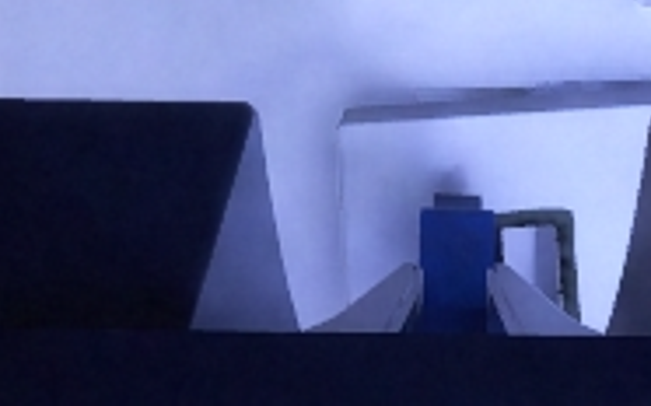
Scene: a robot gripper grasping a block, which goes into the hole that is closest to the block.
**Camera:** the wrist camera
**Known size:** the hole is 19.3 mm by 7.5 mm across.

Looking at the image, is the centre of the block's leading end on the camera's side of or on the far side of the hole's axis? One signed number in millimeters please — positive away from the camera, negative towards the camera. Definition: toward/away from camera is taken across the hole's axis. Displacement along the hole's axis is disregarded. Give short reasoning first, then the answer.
Leading end at (454, 264), hole at (534, 300)
Gap along the axis ≈ 0.7 mm
Pushed straight in, it lands at (455, 262)
Its miss has a component of 41.1 px towards the camera
Scale that way ≈ 7.74 px/mm
Offset = 41.1 / 7.74 = 5.3 mm
Answer: -5.3

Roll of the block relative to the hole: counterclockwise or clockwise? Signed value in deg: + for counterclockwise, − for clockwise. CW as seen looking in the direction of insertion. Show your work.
Across its leading end, its midline runs from (430, 263) to (479, 265)
Matched to the hole, that would run from (430, 266) to (479, 262)
So it's rolled about 6° clockwise
Answer: -6

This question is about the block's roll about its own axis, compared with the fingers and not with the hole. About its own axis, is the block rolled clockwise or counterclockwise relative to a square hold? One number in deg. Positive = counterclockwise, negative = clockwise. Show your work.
Across its leading end, its midline runs from (430, 263) to (479, 265)
Square in the fingers, that would run from (430, 264) to (479, 264)
So it's rolled about 1° clockwise
Answer: -1
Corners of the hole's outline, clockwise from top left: (501, 227), (557, 224), (567, 373), (510, 377)
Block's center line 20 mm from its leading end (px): (454, 329)
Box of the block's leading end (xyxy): [428, 193, 481, 335]
